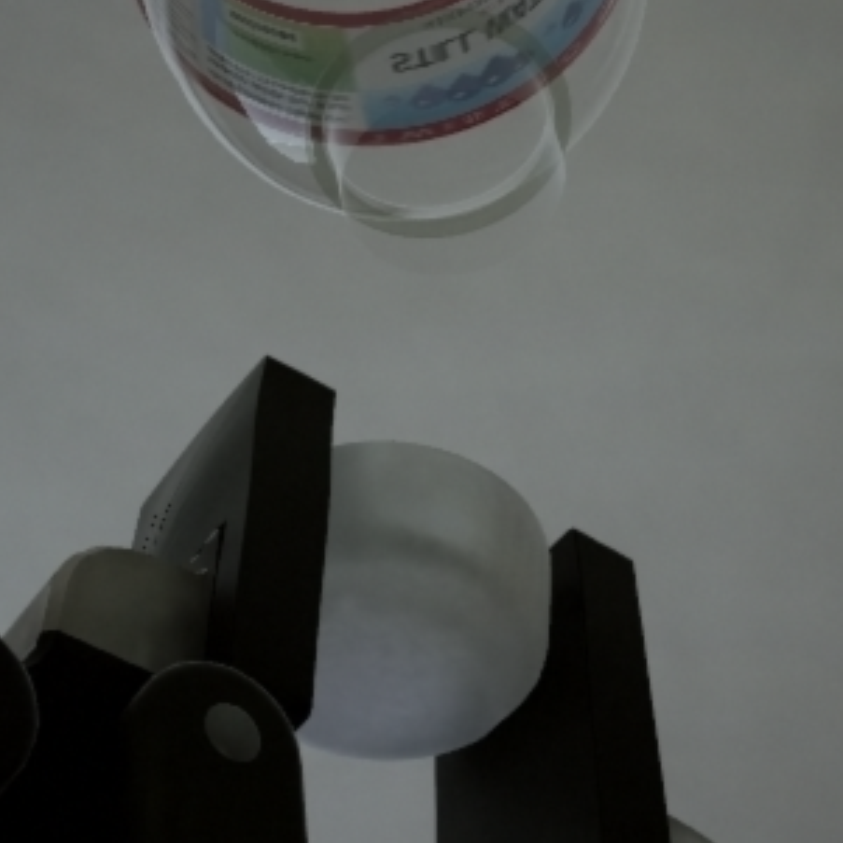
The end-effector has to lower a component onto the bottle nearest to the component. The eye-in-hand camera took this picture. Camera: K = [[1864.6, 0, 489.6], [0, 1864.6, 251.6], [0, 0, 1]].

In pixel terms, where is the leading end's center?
(388, 559)

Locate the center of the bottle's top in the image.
(453, 185)

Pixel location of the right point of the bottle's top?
(565, 162)

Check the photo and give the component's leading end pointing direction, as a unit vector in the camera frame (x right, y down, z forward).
[0.01, -0.57, 0.82]

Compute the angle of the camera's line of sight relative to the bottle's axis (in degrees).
36°

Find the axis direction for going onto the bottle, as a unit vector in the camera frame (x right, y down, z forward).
[-0.16, -0.60, 0.79]

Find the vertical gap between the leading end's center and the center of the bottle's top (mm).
35.2 mm

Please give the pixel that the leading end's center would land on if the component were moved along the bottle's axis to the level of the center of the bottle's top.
(348, 310)

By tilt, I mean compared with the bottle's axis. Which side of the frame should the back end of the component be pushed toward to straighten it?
Right

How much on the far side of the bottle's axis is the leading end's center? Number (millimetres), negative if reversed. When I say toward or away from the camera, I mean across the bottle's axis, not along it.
12.9

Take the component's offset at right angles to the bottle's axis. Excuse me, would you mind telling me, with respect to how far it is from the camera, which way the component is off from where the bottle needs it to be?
Too far from the camera

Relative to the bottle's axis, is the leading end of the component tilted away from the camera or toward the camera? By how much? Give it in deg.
away, 3°

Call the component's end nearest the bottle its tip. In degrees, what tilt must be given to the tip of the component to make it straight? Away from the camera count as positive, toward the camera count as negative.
-3°

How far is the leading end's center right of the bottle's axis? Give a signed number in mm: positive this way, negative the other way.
-12.9

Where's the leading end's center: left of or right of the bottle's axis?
left

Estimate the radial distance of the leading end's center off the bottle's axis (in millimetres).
18.2 mm
